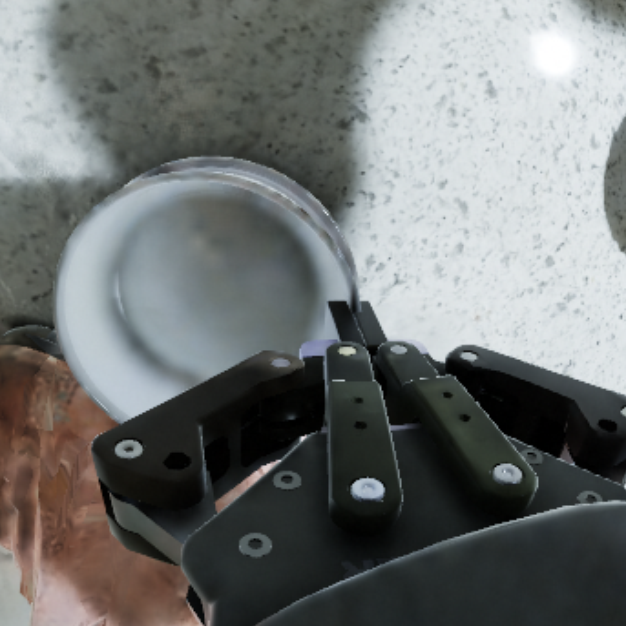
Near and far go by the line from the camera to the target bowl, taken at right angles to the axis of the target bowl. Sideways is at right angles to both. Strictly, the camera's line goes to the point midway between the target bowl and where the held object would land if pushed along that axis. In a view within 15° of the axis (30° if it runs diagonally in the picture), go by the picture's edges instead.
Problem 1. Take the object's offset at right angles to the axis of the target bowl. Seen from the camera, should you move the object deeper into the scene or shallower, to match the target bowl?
Deeper

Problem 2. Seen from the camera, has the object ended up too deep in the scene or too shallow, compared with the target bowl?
Too shallow

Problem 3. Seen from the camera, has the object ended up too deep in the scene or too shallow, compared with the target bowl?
Too shallow
